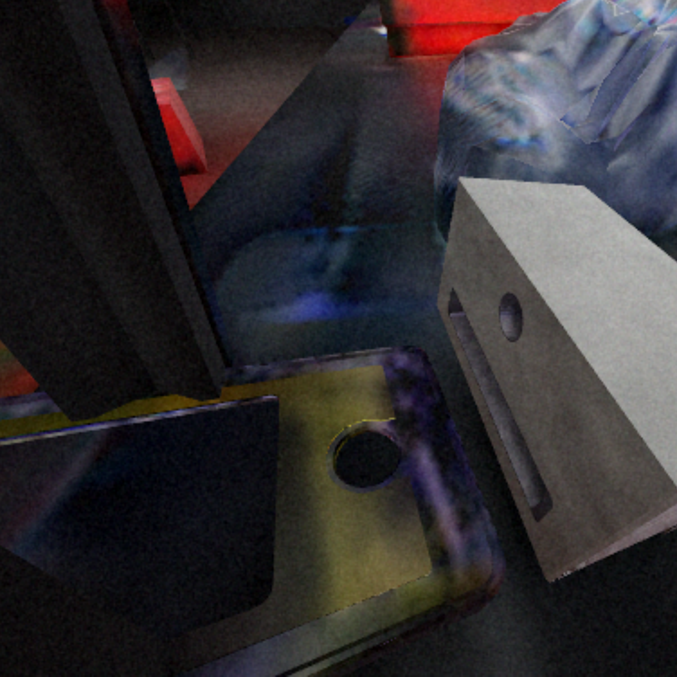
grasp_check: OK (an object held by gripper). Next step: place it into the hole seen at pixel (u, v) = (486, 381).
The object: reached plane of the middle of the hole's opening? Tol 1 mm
No
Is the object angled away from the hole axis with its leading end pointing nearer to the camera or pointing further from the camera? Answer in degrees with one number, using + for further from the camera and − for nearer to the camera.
0
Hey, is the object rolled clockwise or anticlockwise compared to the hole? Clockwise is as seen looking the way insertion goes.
Anticlockwise
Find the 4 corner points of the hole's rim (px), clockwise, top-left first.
(454, 291), (547, 492), (531, 510), (449, 315)
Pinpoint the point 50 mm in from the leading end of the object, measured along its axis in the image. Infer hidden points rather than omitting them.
(128, 523)
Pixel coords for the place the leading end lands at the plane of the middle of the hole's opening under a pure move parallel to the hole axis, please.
(505, 428)
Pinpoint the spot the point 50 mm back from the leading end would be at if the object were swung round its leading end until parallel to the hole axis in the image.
(129, 517)
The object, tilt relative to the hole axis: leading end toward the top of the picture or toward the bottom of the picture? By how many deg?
Up, 1 degree
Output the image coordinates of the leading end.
(456, 439)
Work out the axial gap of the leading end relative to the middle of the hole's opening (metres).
0.011 m
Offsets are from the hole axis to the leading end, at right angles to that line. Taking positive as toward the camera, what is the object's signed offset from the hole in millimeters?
+5 mm
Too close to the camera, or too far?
Too close.
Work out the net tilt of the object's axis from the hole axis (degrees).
1 degree
